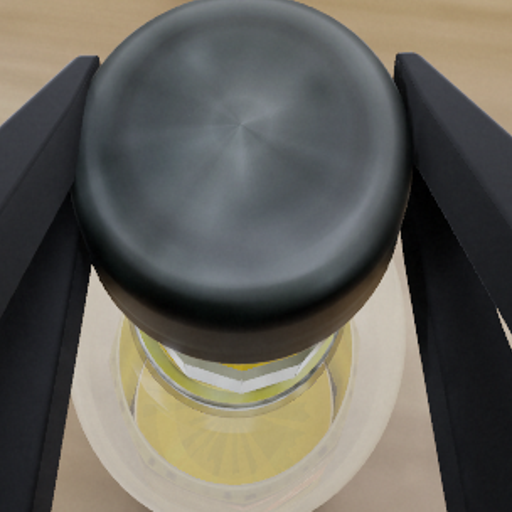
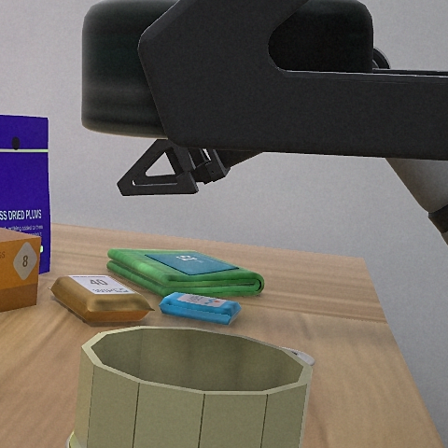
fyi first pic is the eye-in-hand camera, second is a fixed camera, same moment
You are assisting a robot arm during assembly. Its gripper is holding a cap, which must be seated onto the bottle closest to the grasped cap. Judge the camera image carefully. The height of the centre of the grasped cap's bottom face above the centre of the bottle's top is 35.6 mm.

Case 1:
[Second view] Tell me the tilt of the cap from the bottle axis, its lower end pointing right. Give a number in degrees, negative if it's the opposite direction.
5

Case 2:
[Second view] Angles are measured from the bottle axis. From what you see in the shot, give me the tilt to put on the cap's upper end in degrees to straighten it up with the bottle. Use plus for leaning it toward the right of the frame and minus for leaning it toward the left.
5°

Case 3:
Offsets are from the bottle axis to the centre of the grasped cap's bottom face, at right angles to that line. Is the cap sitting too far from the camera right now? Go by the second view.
No

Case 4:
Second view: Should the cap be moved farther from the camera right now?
Yes

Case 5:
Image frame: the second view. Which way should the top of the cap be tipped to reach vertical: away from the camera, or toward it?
away

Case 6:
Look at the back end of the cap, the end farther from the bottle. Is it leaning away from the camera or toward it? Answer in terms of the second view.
Toward it
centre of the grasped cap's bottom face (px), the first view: [243, 188]
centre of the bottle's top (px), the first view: [244, 255]
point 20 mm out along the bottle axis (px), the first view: [247, 221]
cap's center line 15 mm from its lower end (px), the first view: [241, 136]
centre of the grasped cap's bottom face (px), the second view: [223, 126]
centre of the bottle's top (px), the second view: [197, 356]
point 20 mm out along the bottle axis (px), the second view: [211, 229]
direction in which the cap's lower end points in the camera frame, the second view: [0.00, 0.97, 0.23]
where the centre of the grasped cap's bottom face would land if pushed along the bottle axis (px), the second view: [198, 358]
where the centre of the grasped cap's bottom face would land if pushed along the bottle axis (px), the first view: [239, 256]

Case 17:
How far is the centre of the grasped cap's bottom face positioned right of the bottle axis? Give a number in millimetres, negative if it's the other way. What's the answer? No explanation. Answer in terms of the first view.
-1

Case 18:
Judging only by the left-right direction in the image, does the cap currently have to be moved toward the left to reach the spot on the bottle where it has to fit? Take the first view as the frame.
No
